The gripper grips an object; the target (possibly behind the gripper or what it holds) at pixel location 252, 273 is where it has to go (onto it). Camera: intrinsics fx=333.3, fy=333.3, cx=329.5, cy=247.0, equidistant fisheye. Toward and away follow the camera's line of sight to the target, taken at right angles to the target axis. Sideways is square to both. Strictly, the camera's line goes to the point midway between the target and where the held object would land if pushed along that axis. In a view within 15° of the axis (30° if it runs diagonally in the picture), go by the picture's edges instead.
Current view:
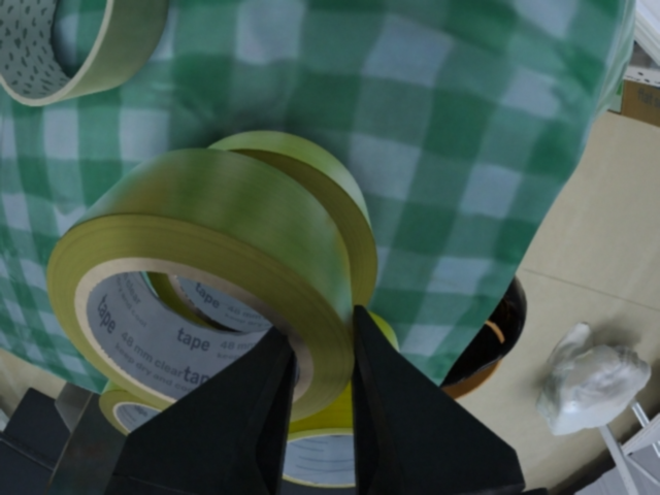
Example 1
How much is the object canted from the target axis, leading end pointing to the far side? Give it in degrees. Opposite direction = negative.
-6
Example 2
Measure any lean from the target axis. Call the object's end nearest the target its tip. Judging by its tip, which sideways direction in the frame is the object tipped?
Left
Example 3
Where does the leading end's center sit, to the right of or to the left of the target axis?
left
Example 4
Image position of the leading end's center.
[217, 273]
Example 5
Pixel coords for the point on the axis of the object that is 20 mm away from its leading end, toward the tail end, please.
[203, 307]
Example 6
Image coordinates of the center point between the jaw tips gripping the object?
[325, 320]
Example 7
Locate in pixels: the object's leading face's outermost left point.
[104, 224]
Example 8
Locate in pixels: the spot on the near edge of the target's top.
[305, 162]
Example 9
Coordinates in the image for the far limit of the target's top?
[220, 346]
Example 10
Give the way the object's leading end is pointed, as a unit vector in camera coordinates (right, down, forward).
[0.01, -0.60, 0.80]
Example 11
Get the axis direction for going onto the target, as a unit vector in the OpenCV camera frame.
[0.00, -0.50, 0.86]
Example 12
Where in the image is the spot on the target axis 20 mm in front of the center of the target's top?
[242, 301]
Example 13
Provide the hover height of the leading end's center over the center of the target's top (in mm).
9
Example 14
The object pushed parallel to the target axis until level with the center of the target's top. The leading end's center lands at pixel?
[223, 261]
